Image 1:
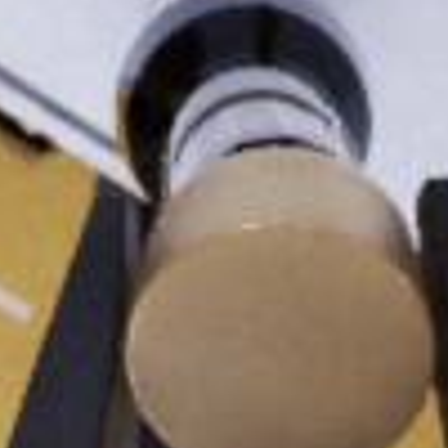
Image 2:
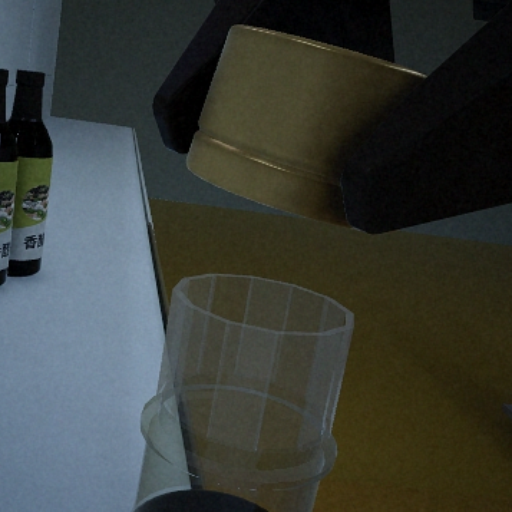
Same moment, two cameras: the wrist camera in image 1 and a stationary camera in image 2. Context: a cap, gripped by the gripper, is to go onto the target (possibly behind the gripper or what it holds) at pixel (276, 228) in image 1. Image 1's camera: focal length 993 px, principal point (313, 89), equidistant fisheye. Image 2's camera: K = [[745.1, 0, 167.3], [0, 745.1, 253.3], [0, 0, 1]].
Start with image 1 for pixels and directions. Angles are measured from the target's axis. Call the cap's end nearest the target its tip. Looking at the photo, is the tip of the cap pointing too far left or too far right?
It's pointing too far right.

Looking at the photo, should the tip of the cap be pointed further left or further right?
It should be pointed further left.

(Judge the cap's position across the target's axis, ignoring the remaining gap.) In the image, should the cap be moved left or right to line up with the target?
Right

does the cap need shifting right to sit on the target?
yes

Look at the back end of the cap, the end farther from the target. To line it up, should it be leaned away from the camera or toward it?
Toward it

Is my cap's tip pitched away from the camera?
No.

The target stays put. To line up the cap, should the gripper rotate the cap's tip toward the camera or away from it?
Rotate the tip 4° away from the camera.
